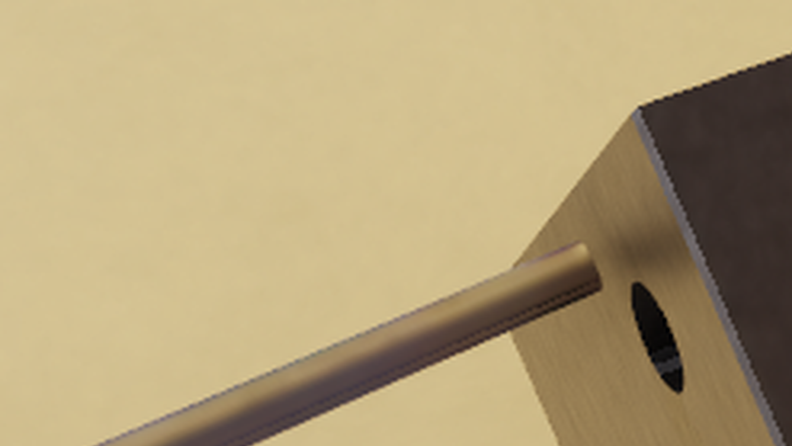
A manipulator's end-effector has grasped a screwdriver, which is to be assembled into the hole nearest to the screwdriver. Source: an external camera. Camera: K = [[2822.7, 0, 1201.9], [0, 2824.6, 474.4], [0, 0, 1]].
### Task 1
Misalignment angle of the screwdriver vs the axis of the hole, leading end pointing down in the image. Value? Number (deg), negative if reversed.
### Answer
-3

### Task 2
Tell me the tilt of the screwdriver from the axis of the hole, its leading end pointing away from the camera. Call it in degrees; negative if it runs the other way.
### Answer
-2

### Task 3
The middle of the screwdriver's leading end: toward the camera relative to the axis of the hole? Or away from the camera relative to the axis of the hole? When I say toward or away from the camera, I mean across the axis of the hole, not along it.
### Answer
away

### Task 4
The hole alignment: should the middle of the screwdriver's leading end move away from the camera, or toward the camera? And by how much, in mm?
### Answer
toward, 4.3 mm
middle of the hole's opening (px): (657, 337)
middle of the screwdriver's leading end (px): (589, 265)
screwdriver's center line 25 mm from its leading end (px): (263, 407)
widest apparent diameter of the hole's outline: 121 px
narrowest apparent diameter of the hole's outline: 31 px
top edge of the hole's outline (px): (634, 281)
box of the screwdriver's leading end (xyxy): [576, 240, 602, 291]
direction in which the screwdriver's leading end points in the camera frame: [0.83, -0.42, 0.37]
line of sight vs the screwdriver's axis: 77 degrees
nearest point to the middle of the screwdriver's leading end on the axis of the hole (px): (637, 345)
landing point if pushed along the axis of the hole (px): (608, 258)
